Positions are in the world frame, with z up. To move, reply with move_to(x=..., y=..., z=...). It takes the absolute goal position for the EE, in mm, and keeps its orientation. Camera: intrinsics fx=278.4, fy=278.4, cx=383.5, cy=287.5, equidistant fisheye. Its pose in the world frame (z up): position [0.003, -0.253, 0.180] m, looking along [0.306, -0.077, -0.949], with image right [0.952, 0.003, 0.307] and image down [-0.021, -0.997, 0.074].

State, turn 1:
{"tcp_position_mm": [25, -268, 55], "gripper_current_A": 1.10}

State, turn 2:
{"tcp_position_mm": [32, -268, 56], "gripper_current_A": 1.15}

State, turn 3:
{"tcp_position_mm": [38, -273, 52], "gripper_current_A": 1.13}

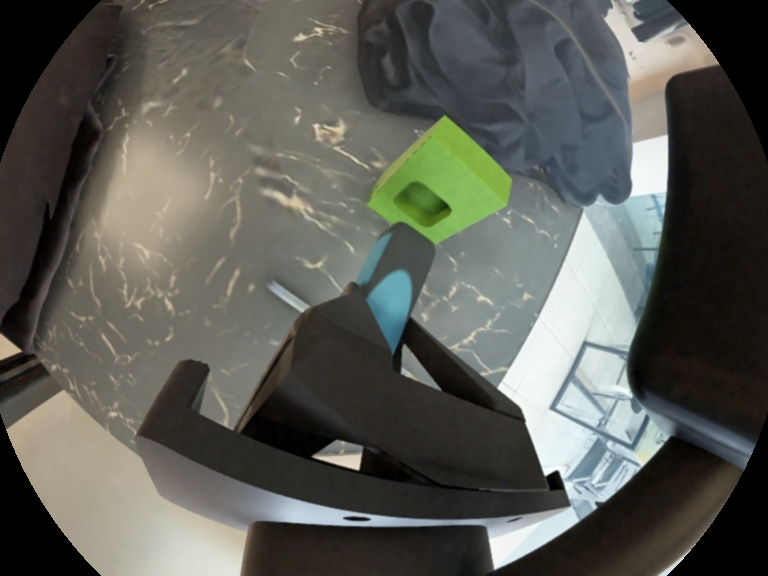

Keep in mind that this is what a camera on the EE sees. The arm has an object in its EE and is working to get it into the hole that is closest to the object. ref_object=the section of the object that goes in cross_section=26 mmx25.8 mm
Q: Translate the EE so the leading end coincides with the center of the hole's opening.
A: move_to(x=45, y=-256, z=50)

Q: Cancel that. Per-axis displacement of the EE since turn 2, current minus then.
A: [6, -5, -4]
